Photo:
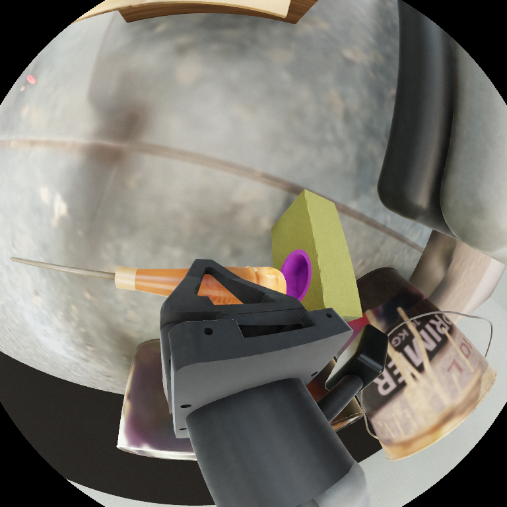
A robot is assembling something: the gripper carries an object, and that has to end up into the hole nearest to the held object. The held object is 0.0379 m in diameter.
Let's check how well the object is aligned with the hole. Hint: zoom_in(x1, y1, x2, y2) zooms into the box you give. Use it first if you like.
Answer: zoom_in(70, 120, 380, 430)
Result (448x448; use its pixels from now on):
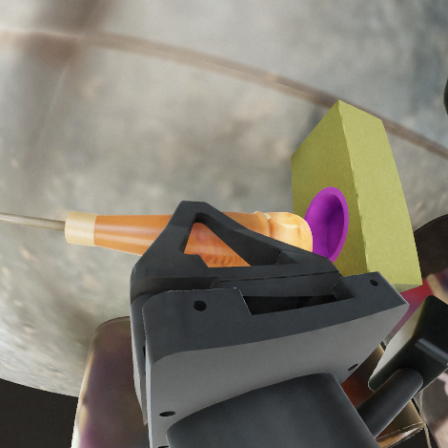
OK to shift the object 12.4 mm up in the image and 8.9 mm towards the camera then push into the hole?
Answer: No. Swing the object's tail end 7° up in the image, pivoting on its leading end. Then make that move, and guide it straight in.
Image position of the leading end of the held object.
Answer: (300, 245)
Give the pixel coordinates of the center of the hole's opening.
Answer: (322, 227)
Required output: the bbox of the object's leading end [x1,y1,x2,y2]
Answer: [287, 218, 314, 273]
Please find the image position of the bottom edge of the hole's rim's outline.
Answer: (315, 263)
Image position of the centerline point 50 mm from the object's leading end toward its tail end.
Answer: (216, 241)
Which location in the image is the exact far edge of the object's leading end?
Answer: (287, 242)
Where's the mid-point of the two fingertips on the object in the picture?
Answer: (188, 228)
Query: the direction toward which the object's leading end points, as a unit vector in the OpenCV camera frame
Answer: [0.92, 0.11, 0.37]
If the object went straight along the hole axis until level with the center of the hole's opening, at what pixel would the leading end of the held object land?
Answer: (310, 247)
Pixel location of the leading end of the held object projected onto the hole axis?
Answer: (311, 225)
